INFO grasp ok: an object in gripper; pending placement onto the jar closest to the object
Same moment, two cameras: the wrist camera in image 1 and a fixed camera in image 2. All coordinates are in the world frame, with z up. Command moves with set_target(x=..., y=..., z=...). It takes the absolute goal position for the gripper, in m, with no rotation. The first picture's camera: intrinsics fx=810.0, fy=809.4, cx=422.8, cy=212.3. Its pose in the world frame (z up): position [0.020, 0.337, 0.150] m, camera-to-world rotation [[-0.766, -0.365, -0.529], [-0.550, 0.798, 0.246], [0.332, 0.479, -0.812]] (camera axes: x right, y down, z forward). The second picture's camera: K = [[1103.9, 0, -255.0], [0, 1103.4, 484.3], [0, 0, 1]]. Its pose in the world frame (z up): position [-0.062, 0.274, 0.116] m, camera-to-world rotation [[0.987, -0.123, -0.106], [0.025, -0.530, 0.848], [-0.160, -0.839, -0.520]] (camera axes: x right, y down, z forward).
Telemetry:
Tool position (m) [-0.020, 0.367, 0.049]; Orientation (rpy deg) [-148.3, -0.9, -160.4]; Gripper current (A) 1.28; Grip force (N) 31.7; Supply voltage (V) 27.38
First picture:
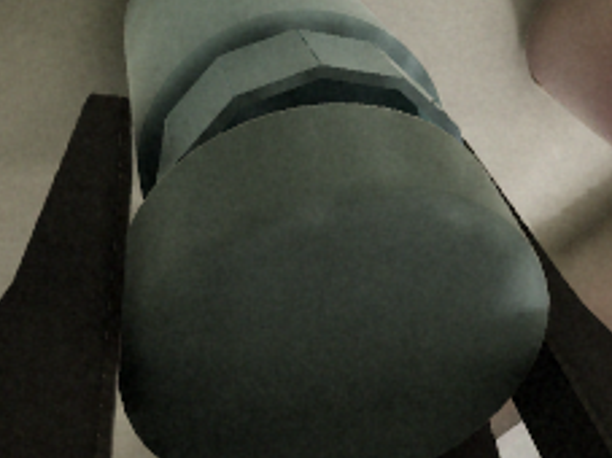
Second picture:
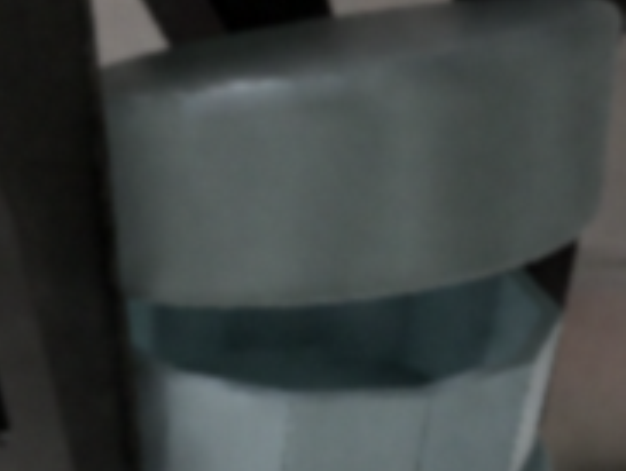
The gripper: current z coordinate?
0.049
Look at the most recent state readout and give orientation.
[-148.3, -0.9, -160.4]
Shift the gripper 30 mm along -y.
set_target(x=-0.020, y=0.337, z=0.049)
